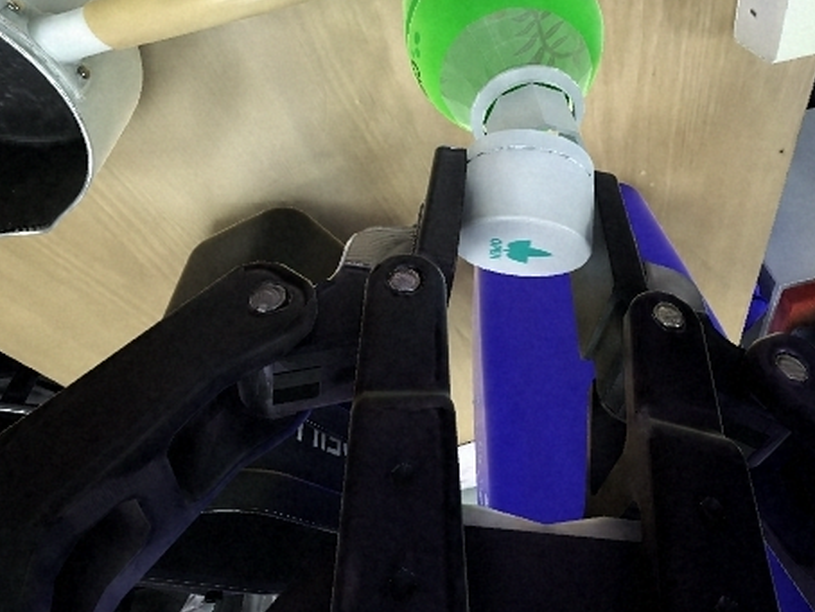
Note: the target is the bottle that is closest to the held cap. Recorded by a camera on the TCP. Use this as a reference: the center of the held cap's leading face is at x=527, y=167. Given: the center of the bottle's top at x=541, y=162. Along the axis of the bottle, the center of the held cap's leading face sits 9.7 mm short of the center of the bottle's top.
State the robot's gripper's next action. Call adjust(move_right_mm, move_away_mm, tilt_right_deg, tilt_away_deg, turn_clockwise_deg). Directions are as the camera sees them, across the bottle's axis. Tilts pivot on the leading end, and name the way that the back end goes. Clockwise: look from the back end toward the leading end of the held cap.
adjust(3.4, 9.0, 17, -12, 0)
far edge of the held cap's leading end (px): x=540, y=198
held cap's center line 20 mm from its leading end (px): x=520, y=248
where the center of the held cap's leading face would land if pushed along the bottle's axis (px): x=520, y=140
